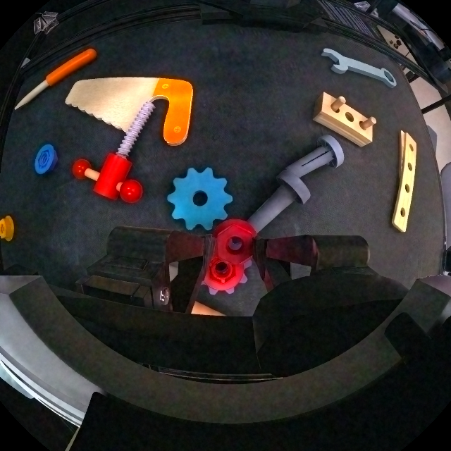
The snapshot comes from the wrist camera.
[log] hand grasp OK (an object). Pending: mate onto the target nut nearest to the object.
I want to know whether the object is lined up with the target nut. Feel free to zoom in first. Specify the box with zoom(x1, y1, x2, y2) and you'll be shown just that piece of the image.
zoom(140, 140, 320, 320)
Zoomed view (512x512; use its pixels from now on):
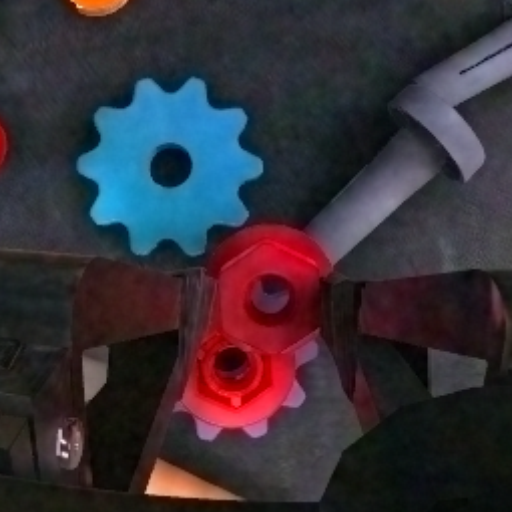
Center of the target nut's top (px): (233, 369)
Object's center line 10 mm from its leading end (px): (269, 298)
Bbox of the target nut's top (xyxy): [168, 305, 297, 429]
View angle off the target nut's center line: 14°

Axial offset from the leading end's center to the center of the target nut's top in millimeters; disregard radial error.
Unclear when looking along the axis: probably 0 to 10 mm. A look from the side would help.
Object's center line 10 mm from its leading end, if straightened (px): (274, 294)
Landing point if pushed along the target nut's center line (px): (267, 288)

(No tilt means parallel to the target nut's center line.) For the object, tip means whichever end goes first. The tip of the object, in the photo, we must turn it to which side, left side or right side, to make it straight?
left

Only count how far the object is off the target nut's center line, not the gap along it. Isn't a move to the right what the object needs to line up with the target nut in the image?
No

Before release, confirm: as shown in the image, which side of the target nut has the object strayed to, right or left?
Right

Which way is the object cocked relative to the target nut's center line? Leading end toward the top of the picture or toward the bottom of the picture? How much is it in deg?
5° up

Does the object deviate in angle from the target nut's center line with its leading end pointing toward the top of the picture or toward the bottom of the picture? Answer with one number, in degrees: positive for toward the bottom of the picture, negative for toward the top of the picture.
-5

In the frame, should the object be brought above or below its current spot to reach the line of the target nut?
Below

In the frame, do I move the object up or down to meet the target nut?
down
